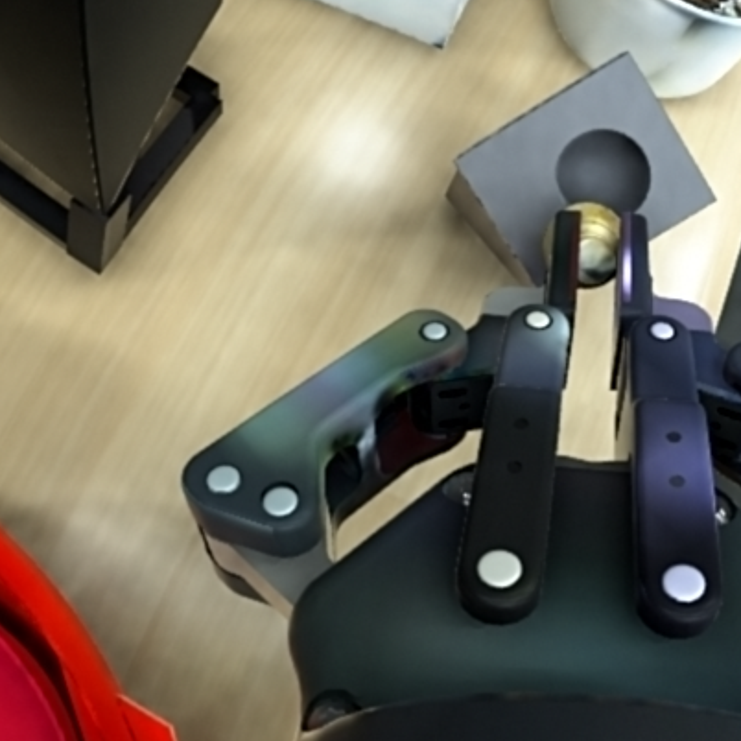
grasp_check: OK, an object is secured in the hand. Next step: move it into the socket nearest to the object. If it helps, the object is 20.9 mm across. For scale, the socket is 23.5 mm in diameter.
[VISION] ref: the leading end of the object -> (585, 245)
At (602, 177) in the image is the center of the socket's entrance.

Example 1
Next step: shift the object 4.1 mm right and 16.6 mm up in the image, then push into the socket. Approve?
No. Tilt the object's back end 5° down in the image, pivoting on its leading end. Then make that move, and slide it straight in.
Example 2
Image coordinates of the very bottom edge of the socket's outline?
(602, 225)
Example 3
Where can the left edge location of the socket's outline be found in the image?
(554, 177)
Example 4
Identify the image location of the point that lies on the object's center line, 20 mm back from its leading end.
(589, 256)
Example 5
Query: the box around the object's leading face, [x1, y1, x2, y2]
[543, 203, 628, 288]
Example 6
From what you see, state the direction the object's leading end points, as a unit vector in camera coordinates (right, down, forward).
[-0.01, -0.14, 0.99]
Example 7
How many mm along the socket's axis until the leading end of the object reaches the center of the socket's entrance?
Hard to tell from nearly end-on: probably 0 to 5 mm. A side view would settle it.
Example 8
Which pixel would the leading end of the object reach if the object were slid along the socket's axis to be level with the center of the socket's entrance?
(585, 243)
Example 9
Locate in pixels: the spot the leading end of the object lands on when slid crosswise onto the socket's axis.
(603, 178)
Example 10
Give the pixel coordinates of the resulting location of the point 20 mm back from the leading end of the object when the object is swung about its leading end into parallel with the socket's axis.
(587, 264)
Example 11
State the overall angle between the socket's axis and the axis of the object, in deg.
6°
